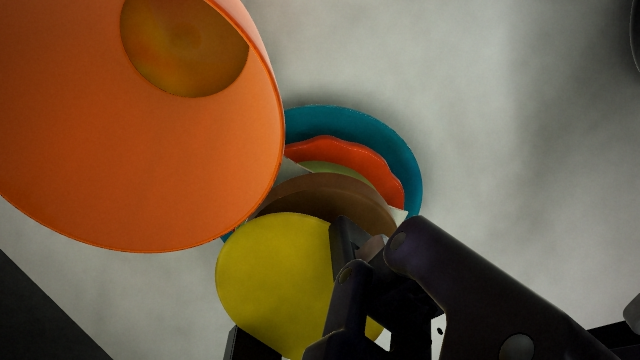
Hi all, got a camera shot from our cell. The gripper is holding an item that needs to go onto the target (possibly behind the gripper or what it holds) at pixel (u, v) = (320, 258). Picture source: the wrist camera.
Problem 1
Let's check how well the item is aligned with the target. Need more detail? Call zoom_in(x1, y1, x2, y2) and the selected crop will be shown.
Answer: zoom_in(130, 0, 490, 360)
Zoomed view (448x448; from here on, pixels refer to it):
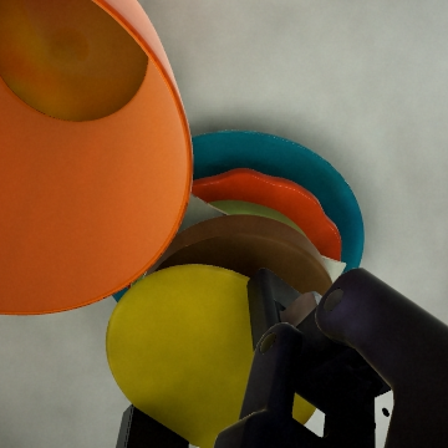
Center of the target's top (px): [236, 322]
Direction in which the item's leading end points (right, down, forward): [-0.05, -0.31, 0.95]
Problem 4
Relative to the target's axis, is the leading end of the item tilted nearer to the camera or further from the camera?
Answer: Further
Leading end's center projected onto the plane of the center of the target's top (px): [213, 322]
